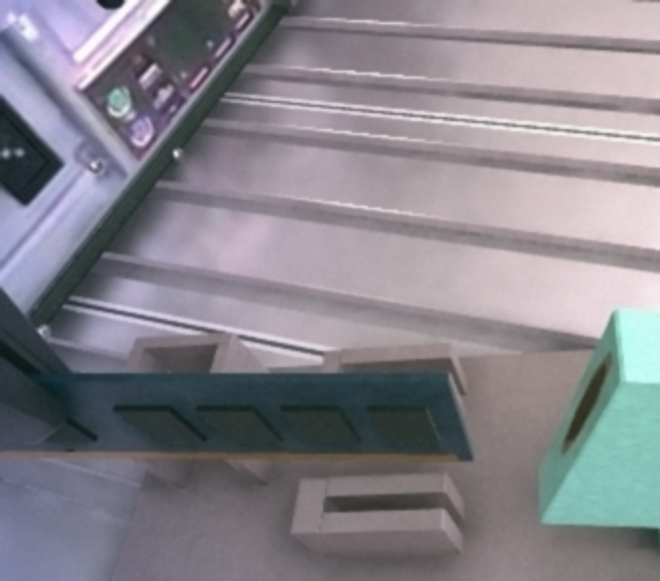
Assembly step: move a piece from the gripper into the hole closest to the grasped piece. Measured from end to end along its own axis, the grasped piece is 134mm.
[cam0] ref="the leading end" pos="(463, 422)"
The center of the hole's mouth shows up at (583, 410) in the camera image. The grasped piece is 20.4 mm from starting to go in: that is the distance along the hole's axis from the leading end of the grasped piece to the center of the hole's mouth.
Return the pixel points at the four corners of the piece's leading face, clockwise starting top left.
(448, 372), (475, 453), (475, 461), (447, 382)
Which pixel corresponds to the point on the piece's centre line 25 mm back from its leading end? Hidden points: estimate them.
(307, 422)
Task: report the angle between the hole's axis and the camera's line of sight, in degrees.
77
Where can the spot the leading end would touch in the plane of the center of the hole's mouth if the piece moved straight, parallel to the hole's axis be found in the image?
(591, 429)
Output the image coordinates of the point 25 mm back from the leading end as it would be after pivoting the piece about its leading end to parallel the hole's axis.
(298, 413)
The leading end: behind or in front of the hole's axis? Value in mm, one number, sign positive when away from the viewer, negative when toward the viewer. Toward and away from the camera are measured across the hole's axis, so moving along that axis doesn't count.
-6.6
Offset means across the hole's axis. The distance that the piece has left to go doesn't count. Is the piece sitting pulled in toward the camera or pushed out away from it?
Pulled in toward the camera, 6.6 mm.
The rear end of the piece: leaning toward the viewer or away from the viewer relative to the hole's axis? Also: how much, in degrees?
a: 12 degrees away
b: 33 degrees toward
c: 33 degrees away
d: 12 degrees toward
a
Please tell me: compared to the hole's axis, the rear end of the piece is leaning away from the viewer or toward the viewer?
away
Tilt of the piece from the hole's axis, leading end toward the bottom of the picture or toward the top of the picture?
up
